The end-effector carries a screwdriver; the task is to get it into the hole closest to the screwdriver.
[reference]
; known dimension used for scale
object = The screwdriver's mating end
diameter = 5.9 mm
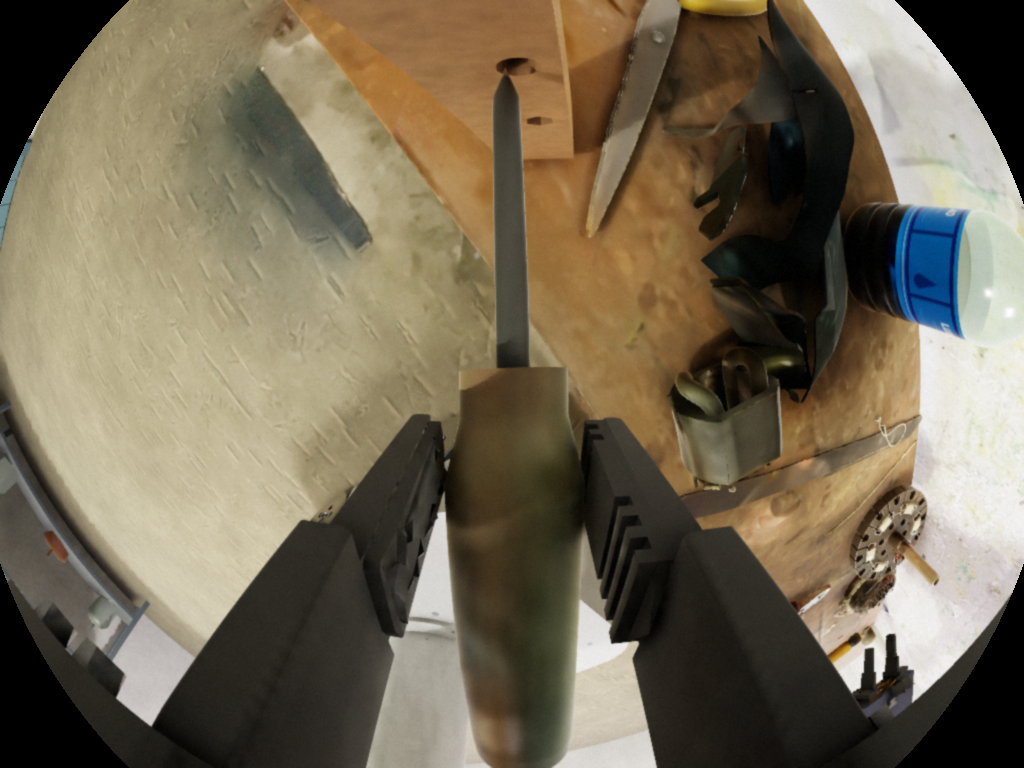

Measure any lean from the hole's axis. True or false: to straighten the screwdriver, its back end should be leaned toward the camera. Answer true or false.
false
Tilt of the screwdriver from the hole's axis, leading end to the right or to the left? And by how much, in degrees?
1 deg left
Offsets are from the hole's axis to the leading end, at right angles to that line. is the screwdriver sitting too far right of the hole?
no
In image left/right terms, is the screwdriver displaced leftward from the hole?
Yes
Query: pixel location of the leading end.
(505, 67)
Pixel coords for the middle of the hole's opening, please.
(517, 67)
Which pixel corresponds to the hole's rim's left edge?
(495, 67)
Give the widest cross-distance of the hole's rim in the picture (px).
44
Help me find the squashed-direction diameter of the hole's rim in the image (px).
18
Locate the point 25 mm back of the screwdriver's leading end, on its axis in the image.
(507, 143)
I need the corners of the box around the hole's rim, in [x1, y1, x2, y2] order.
[495, 57, 540, 75]
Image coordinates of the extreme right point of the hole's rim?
(540, 67)
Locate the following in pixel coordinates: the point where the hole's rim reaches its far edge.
(517, 75)
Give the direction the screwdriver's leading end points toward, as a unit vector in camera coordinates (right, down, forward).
[-0.03, -1.00, 0.00]
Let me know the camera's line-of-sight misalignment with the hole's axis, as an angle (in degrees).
63
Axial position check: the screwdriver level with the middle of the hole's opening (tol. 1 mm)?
Yes
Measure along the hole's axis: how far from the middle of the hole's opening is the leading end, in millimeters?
0.2 mm
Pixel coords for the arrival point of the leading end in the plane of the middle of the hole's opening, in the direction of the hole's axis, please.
(505, 66)
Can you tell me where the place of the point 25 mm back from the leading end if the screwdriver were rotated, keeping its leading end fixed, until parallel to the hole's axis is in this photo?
(507, 160)
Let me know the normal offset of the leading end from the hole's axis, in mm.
3.0
